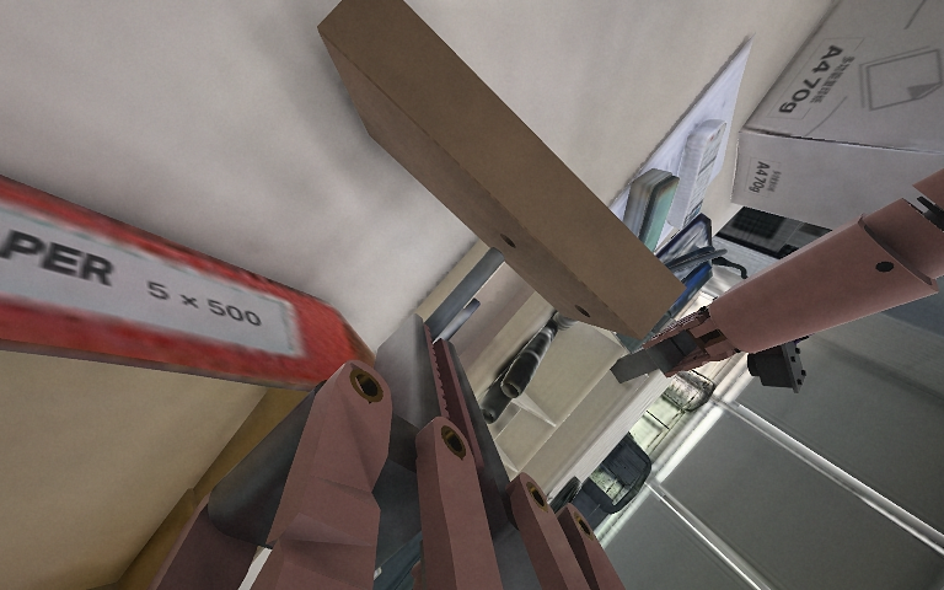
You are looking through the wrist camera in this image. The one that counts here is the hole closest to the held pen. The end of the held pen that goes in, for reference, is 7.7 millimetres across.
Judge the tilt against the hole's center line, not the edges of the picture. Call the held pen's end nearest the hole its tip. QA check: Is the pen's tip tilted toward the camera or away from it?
The tip is tilted 5° away from the camera.
